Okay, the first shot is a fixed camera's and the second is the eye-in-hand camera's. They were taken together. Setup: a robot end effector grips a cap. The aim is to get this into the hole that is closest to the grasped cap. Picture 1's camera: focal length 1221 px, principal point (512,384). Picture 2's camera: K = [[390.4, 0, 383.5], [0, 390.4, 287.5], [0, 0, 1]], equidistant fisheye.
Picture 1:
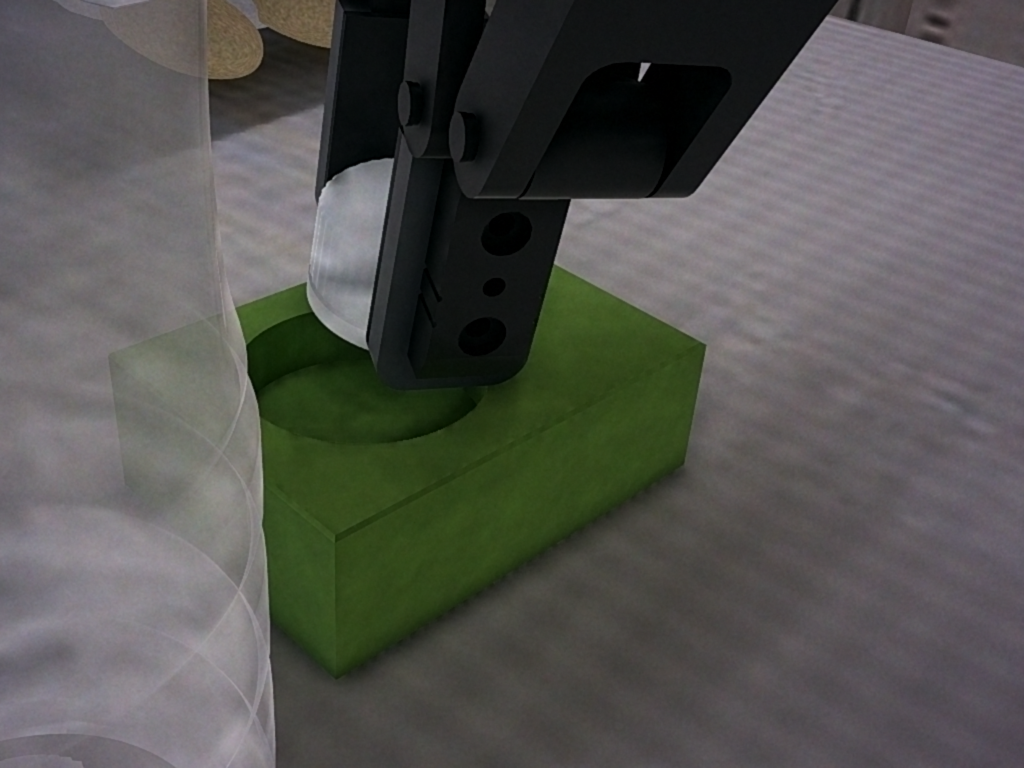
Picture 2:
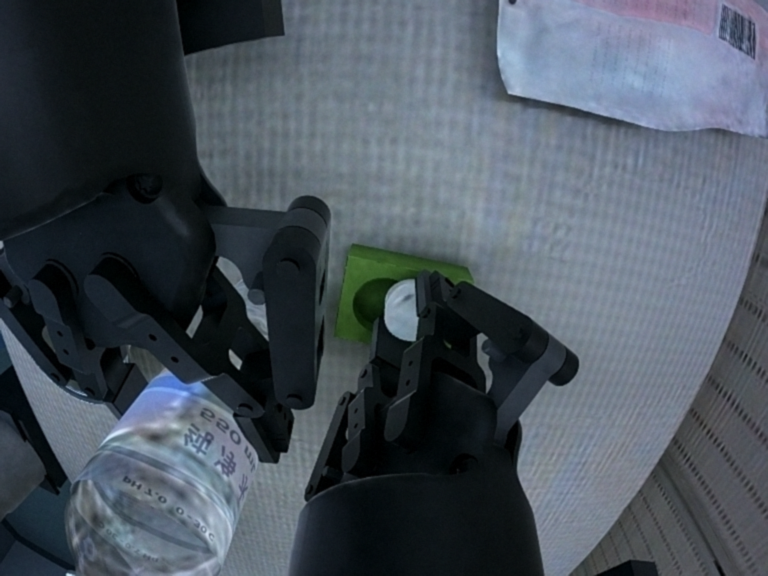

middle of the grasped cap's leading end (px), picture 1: (408,297)
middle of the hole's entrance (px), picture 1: (363,369)
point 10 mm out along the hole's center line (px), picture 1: (363,309)
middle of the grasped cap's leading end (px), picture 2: (412,302)
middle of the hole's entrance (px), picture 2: (384,307)
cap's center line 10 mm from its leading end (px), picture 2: (413,313)
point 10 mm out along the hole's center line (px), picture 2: (383,315)
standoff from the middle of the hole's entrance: 0.3 cm
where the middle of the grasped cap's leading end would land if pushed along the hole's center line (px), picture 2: (412,300)
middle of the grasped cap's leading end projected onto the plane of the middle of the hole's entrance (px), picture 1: (408,315)
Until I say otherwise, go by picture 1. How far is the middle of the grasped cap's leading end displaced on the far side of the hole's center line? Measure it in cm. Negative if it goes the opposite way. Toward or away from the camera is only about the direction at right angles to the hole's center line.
1.5
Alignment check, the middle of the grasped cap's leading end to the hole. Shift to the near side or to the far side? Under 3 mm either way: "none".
near side
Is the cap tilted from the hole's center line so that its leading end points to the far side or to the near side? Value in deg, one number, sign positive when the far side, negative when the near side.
6
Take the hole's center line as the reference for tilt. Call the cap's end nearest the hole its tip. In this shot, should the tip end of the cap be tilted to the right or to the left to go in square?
It should be tilted to the right.
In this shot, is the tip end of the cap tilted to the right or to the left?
It's tilted to the left.
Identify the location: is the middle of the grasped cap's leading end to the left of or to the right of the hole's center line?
right
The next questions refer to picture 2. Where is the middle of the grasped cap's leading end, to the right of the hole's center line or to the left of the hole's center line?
right
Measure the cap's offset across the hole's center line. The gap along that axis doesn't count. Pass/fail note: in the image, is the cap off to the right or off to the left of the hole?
Off to the right
